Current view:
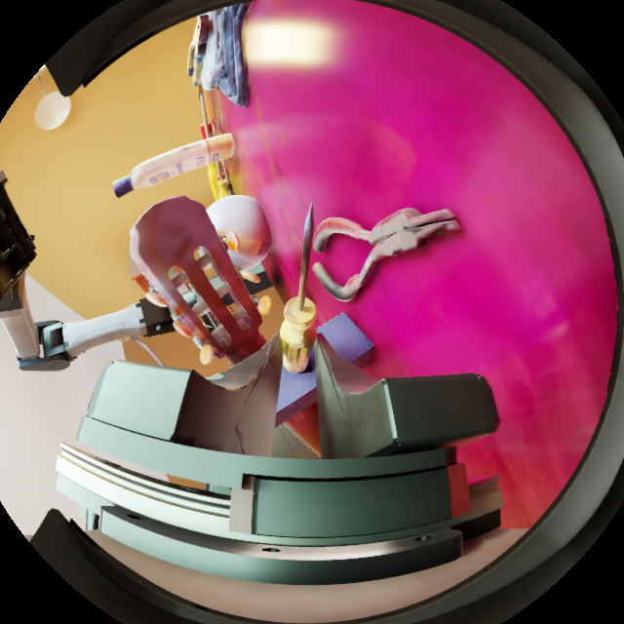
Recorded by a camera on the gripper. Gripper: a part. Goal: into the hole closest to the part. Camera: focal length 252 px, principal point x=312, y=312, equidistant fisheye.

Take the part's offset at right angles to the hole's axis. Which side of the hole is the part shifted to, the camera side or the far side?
The camera side, 1.6 mm.

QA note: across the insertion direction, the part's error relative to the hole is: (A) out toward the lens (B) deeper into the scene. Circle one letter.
A

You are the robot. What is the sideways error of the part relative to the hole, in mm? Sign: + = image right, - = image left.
-5.6 mm

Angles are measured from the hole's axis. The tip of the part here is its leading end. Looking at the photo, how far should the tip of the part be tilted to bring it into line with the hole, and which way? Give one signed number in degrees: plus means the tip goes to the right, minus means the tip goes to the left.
5°

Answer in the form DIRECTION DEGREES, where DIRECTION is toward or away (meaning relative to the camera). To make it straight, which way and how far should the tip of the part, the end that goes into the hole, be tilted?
toward 3
